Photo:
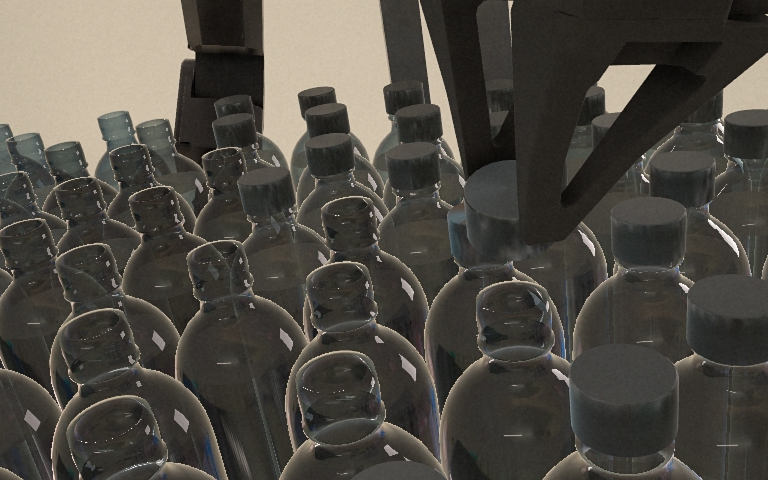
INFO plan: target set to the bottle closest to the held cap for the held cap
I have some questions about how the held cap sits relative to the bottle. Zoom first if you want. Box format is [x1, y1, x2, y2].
[330, 130, 640, 440]
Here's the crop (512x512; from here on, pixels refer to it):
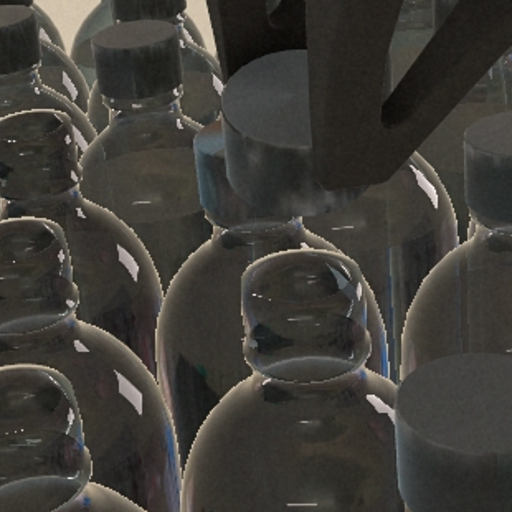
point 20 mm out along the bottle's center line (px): [293, 188]
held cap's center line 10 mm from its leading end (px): [298, 124]

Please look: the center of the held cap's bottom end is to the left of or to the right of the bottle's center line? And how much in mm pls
1.8 mm right
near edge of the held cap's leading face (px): [304, 216]
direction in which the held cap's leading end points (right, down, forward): [0.15, 0.73, 0.66]

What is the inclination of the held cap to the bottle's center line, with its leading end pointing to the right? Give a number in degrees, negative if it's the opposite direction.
-1
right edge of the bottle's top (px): [362, 272]
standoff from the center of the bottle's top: 29.2 mm
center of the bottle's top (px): [300, 276]
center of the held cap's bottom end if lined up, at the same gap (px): [289, 146]
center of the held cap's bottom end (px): [300, 164]

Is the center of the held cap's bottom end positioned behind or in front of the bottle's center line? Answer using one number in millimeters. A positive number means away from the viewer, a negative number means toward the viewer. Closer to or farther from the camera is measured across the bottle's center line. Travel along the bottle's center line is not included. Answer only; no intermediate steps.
-9.1

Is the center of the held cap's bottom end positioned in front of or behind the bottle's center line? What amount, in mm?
9.1 mm in front
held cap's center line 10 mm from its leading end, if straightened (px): [296, 115]

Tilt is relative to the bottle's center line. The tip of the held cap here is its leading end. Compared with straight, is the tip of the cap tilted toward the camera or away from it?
The tip is tilted 18° away from the camera.

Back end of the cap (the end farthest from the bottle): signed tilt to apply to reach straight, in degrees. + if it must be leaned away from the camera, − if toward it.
18°
